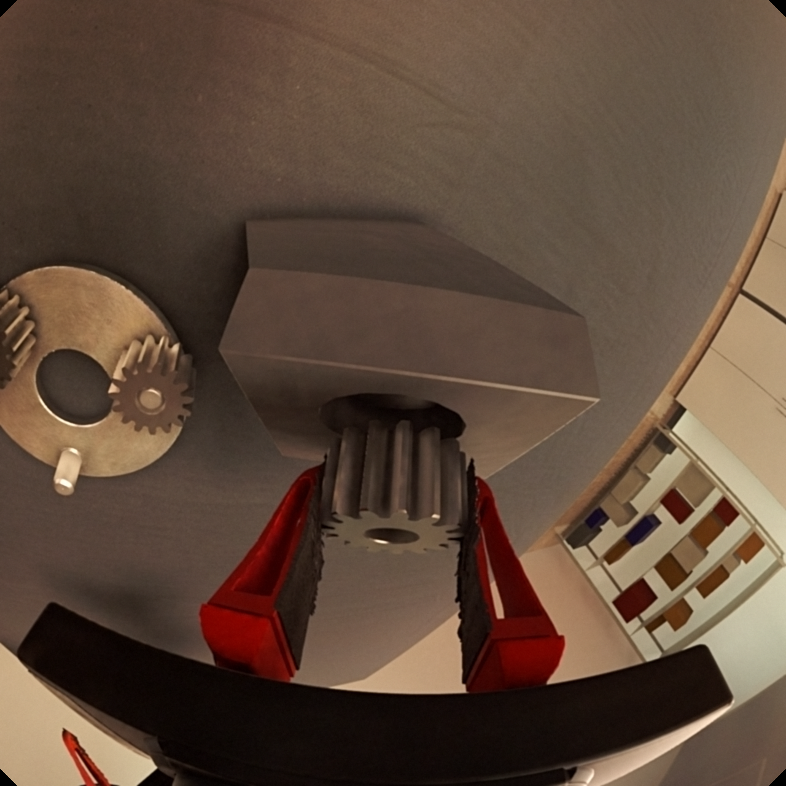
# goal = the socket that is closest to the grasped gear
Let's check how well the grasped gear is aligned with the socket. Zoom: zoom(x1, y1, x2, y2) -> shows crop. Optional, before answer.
zoom(290, 330, 540, 580)
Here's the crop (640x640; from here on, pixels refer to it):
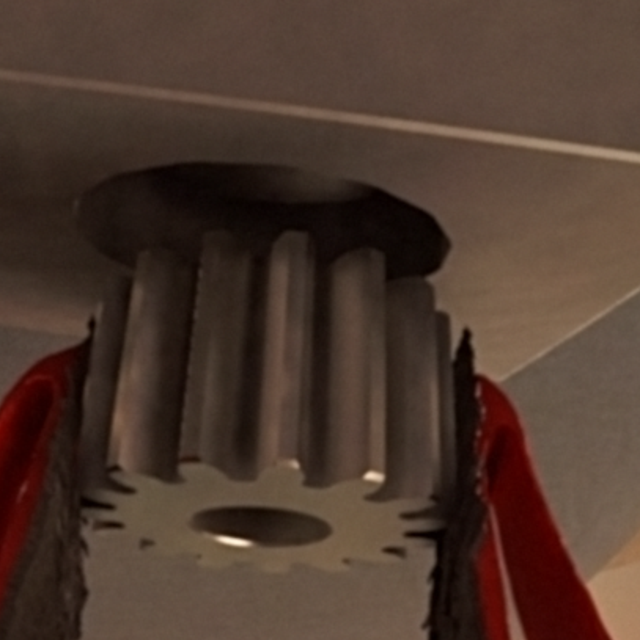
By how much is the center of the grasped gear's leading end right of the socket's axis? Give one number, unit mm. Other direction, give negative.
+2.5
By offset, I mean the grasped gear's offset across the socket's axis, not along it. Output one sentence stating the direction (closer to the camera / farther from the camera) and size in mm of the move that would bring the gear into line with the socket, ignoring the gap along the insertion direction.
Move it 3.1 mm closer to the camera.
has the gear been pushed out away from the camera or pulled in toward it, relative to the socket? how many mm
pushed out away from the camera, 3.1 mm
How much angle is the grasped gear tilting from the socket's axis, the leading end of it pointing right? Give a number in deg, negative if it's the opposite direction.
-1
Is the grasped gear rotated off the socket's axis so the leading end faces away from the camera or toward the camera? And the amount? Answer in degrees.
away, 13°
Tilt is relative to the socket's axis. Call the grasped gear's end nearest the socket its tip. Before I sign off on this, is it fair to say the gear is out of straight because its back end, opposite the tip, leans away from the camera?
No
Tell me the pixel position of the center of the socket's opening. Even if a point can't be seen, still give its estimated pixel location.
(260,243)
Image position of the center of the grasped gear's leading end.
(273,325)
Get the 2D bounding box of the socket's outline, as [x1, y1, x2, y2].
[73, 162, 449, 300]
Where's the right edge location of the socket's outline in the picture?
(447,260)
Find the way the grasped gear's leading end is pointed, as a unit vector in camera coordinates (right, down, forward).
[0.06, -0.78, 0.62]
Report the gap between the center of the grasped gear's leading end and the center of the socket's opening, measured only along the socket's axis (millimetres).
9.3 mm
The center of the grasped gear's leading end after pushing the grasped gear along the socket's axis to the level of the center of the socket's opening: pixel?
(279,254)
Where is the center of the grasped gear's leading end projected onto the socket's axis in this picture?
(252,316)
